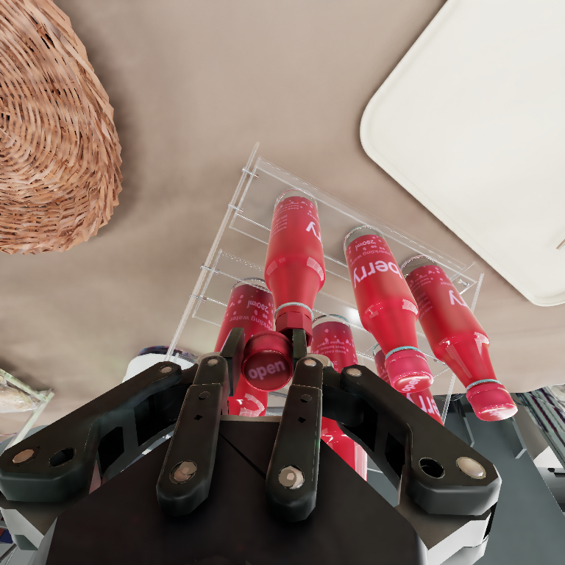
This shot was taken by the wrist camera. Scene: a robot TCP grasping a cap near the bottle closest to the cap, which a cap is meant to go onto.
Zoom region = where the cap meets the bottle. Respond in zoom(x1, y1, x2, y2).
zoom(200, 260, 340, 400)
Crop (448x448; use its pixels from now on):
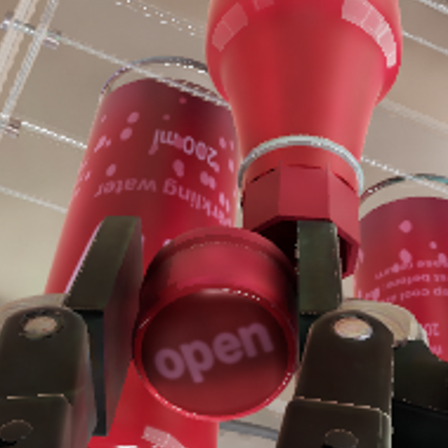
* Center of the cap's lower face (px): (221,297)
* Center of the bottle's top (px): (298,254)
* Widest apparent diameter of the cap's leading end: 159 px
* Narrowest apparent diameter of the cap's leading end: 138 px
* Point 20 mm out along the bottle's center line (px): (296,347)
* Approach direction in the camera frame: [0.05, -0.64, 0.77]
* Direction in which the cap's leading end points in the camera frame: [0.01, -0.30, 0.95]
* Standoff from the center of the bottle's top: 9.9 mm
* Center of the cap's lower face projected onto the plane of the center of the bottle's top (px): (225,253)

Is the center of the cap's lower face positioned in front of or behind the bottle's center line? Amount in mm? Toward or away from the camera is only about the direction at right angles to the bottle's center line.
1.1 mm behind

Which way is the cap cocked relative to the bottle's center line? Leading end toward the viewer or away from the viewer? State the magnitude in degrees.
23 deg away

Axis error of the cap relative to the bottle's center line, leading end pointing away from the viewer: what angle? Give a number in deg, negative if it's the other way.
+23
